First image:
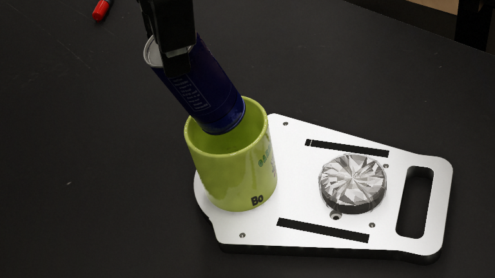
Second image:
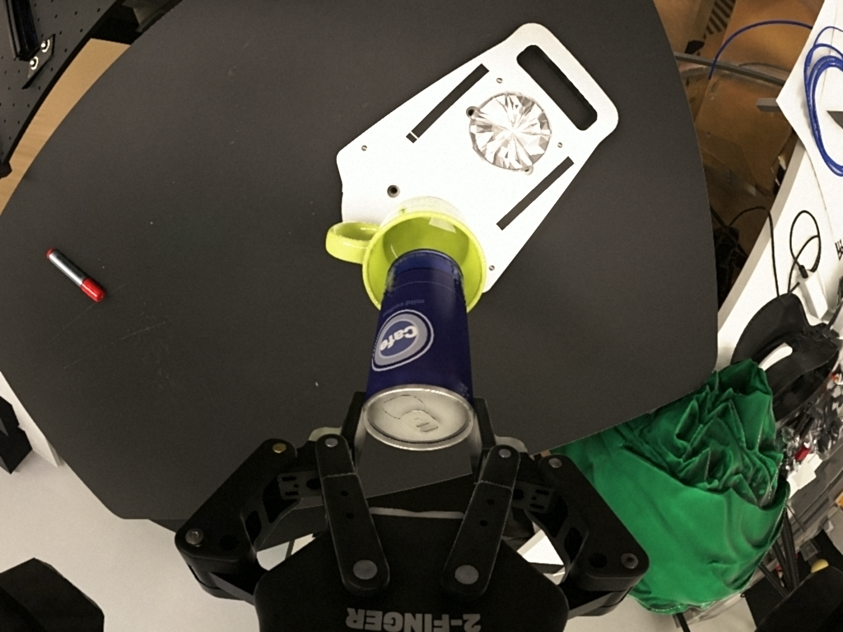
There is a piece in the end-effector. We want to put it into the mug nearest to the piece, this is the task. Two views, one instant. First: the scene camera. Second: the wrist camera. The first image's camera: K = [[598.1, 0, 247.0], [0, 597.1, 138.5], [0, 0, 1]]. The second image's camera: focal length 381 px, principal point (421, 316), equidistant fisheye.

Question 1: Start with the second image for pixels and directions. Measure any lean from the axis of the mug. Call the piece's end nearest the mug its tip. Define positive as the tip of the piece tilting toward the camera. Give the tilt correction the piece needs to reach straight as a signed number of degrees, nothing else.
-16
